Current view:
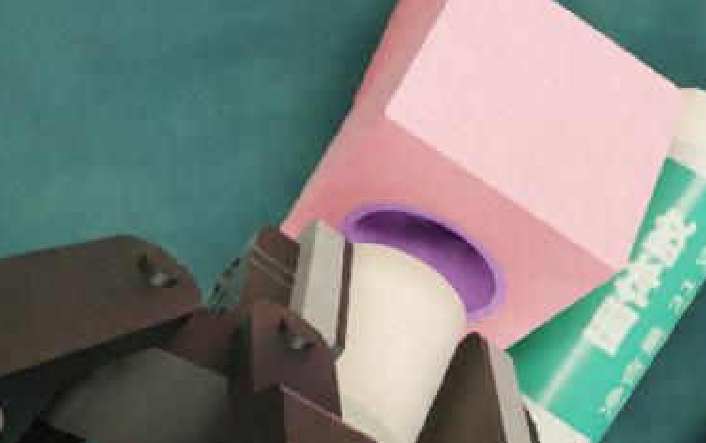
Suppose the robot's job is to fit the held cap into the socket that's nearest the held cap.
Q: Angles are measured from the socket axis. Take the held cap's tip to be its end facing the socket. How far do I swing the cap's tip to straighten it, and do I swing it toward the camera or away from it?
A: 3.1°, toward the camera

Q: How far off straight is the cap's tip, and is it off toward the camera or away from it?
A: 3.1°, away from the camera

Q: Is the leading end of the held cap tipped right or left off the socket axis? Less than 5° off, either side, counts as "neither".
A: neither

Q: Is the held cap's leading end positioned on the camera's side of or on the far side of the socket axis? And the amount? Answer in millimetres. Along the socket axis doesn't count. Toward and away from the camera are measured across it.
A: 0 mm

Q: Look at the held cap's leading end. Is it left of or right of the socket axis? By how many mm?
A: left, 2 mm

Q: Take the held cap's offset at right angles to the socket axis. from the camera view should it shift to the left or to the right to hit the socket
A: to the right

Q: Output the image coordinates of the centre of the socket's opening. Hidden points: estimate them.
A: (421, 264)

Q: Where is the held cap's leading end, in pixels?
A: (391, 296)

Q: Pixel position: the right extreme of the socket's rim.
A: (492, 300)

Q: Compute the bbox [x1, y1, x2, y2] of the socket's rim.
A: [349, 210, 496, 314]

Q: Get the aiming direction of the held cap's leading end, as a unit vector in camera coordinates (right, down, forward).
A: [0.36, -0.69, 0.63]

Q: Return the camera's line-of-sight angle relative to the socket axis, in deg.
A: 57.8°

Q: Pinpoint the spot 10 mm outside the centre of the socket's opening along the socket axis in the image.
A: (397, 312)

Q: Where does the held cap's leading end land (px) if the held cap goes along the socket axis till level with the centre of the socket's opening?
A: (411, 258)
